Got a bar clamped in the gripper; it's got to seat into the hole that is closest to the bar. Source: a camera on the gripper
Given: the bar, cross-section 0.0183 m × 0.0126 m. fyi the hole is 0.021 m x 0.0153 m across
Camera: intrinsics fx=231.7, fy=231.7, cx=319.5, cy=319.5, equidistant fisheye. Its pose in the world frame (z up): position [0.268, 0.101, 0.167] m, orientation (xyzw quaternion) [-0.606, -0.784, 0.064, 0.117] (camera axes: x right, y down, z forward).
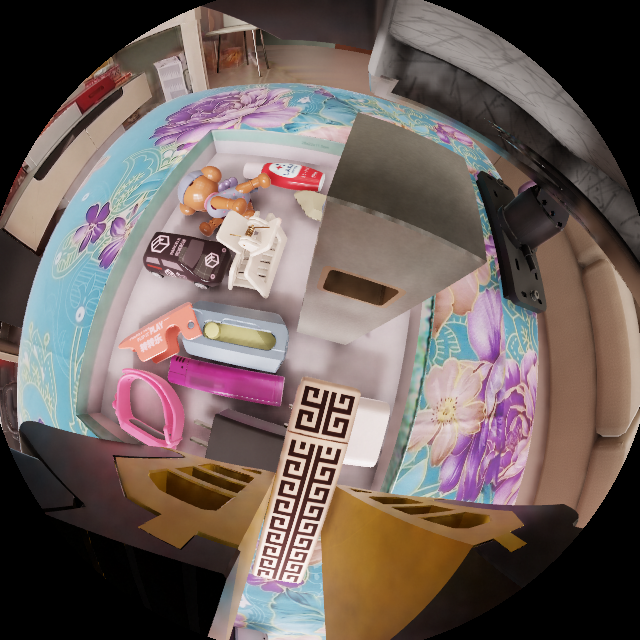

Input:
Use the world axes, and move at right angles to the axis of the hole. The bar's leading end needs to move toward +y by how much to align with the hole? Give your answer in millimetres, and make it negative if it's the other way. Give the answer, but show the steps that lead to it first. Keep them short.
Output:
Move to the right ≈ 2.3 mm, along [0.00, 0.99, 0.17]
Move further from the camera ≈ -7.4 mm, along [0.00, 0.17, -0.99]
y: 2.3 × 0.99 + -7.4 × 0.17 = 1.0 mm
=> 1.0
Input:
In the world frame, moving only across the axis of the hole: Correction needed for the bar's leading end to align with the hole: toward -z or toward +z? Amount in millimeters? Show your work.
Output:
Move to the right ≈ 2.3 mm, along [0.00, 0.99, 0.17]
Move further from the camera ≈ -7.4 mm, along [0.00, 0.17, -0.99]
z: 2.3 × 0.17 + -7.4 × -0.99 = 7.7 mm
=> 7.7 mm +z
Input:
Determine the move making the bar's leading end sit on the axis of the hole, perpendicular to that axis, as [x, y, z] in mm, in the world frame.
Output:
[0.0, 1.0, 7.7]
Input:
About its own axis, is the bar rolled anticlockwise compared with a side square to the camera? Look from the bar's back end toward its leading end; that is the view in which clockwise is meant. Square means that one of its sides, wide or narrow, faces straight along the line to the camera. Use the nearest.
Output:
no
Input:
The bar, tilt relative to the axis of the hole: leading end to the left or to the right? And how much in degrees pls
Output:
0 deg
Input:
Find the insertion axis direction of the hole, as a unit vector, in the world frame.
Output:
[-1.00, 0.00, 0.00]
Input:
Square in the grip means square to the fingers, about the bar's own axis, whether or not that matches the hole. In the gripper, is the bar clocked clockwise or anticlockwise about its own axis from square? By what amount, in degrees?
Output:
1 deg anticlockwise
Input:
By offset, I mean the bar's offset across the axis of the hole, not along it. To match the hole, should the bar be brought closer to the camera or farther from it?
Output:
Closer
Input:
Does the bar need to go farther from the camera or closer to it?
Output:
Closer to the camera, by 7.4 mm.
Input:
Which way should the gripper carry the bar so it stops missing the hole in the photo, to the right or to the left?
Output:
It should carry it to the right.
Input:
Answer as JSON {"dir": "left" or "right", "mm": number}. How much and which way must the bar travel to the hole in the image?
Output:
{"dir": "right", "mm": 2.3}
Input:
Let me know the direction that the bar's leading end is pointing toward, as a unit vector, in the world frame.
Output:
[-1.00, 0.00, 0.01]
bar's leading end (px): (330, 382)
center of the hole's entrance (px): (358, 289)
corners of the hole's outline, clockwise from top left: (330, 268), (401, 291), (380, 306), (321, 289)
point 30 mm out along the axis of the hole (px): (337, 388)
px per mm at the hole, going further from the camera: 1.4
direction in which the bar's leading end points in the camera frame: [0.24, -0.94, 0.25]
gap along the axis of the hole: 28.5 mm
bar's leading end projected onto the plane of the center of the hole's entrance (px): (350, 297)
